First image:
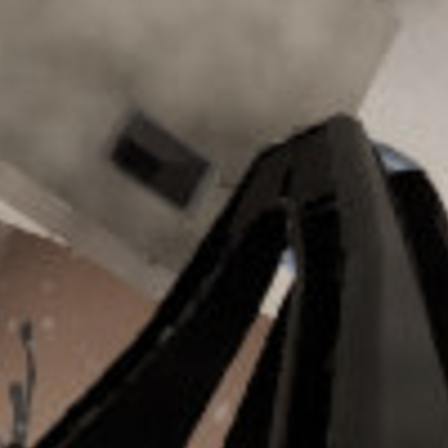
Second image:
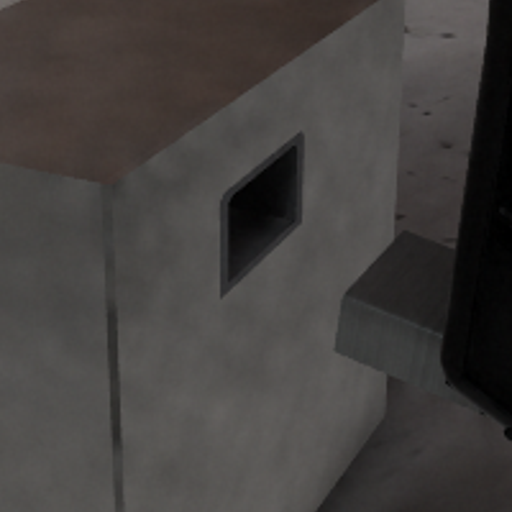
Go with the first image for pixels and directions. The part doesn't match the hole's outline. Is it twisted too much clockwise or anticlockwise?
anticlockwise
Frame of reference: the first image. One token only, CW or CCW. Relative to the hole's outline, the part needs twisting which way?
CW
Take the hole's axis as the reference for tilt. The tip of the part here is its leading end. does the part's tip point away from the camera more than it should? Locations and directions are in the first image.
no
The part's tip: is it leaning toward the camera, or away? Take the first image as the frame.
toward
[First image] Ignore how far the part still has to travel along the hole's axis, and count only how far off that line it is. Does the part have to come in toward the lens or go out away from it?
in
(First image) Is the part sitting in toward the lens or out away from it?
out
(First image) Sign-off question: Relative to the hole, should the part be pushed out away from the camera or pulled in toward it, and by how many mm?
In toward the camera, 8 mm
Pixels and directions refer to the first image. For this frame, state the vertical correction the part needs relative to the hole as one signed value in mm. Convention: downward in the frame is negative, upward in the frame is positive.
+3 mm
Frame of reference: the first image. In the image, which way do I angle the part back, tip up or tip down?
Tip up
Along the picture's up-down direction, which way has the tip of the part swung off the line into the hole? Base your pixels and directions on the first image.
Downward
